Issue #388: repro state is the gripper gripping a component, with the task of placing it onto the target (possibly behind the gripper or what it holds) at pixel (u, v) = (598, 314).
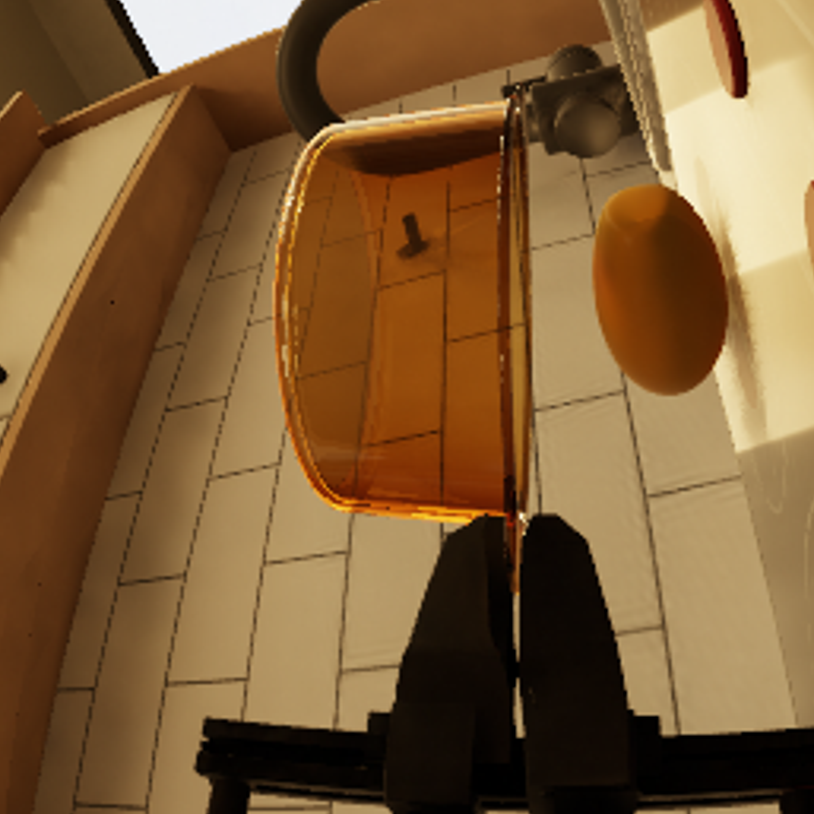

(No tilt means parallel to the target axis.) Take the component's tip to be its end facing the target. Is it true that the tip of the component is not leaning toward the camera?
Yes

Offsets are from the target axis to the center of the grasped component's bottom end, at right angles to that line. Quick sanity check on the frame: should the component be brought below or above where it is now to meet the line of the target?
Below

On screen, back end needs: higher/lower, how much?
Lower, 12°
